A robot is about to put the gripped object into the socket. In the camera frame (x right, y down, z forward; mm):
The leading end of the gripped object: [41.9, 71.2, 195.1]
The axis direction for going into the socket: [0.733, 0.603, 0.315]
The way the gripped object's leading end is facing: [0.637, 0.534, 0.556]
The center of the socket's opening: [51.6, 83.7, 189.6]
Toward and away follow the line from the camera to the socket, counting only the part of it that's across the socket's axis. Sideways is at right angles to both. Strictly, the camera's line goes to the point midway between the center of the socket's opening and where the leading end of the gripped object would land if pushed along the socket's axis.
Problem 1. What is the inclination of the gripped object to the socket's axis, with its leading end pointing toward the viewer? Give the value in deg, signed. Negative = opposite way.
-15

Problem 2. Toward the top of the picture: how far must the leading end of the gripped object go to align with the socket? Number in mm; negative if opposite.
-5

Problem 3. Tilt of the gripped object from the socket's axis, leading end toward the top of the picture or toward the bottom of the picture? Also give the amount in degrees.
3° up

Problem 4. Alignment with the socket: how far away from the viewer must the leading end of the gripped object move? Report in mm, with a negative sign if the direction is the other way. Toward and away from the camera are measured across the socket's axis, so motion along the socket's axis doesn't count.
-9
